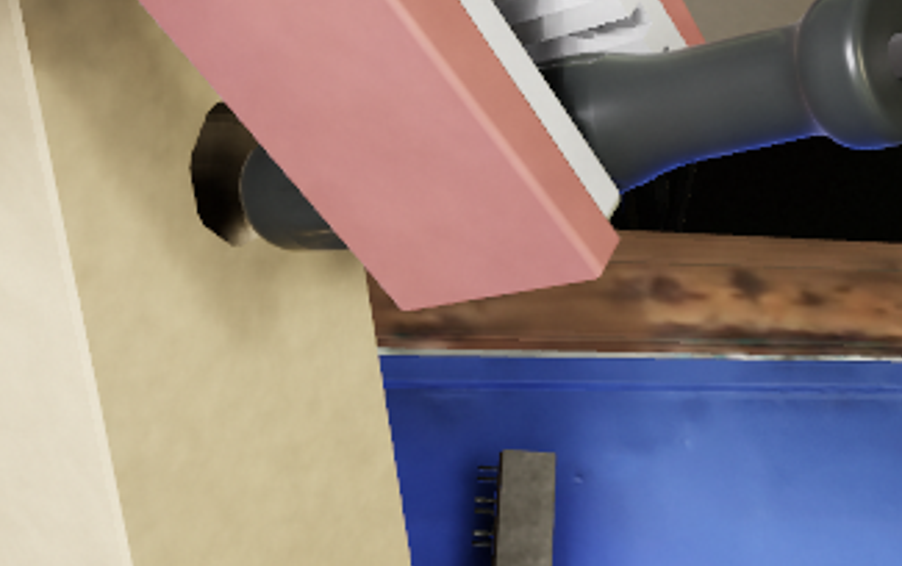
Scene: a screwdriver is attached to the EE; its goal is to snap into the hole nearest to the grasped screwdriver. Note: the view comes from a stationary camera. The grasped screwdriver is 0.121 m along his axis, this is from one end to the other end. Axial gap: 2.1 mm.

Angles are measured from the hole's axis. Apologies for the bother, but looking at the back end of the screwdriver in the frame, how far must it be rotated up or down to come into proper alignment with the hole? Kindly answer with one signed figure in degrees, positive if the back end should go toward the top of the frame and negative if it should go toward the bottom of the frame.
-10.9°
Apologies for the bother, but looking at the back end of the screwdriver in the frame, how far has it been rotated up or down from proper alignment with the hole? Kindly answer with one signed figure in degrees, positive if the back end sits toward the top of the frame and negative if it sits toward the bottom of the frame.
+10.9°
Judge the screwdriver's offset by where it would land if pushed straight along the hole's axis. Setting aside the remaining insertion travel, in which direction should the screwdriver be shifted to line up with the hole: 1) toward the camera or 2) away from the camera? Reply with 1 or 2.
1
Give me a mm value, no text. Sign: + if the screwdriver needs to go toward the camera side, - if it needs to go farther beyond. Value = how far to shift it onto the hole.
2
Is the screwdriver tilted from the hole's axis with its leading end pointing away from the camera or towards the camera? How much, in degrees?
Away, 8.4°
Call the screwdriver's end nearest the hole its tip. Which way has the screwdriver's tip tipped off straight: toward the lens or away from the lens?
Away from the lens, by 8.4°.
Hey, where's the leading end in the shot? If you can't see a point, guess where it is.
[273, 195]
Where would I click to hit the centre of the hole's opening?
[243, 168]
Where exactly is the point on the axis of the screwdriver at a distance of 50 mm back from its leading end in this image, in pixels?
[781, 85]
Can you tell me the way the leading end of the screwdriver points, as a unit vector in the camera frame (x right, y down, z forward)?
[-0.79, 0.18, 0.59]
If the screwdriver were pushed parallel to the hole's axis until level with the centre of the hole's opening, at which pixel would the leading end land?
[253, 194]
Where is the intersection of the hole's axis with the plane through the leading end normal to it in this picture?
[262, 169]
